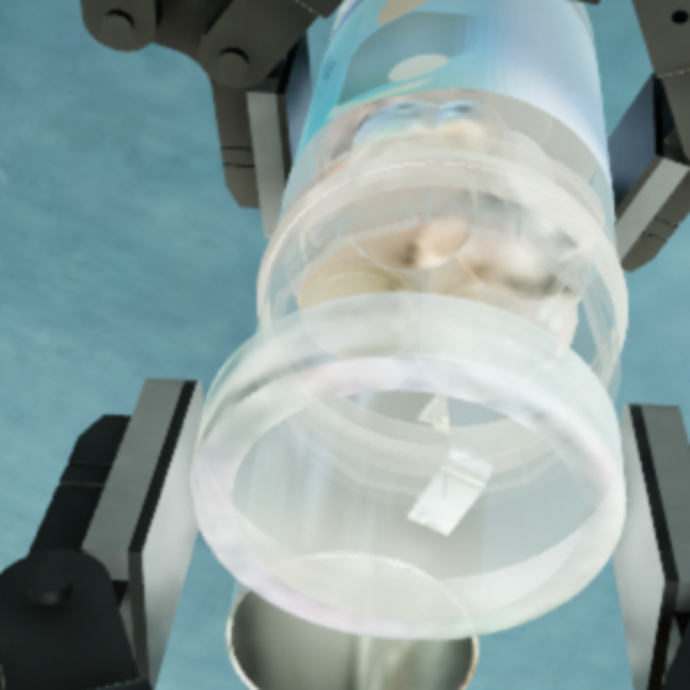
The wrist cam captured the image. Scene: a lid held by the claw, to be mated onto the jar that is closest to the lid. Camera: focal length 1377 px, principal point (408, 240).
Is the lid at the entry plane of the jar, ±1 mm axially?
No
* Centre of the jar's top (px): (431, 369)
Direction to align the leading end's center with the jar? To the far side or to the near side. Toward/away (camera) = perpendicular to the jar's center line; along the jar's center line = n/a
Near side
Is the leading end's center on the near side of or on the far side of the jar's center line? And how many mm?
Far side, 2.9 mm
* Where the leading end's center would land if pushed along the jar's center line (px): (415, 384)
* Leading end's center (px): (409, 449)
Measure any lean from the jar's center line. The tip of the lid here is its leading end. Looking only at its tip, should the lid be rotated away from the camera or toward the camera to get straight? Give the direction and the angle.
Away from the camera, 8°
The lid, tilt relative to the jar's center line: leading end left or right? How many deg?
Left, 1°
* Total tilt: 8°
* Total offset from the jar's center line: 3.5 mm
